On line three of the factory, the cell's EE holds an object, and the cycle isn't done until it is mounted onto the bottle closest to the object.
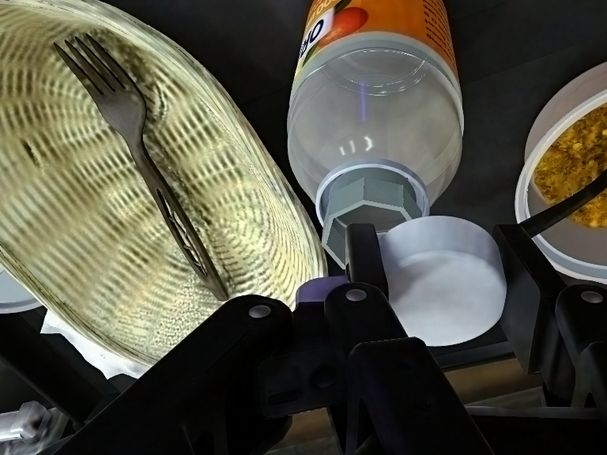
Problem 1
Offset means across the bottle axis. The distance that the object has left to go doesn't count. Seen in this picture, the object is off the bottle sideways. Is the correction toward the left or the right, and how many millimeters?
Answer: Toward the left, 16 mm
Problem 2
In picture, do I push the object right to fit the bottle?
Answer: No
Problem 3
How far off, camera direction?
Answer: 1 mm too close to the camera.
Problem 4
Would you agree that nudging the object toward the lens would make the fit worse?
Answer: Yes
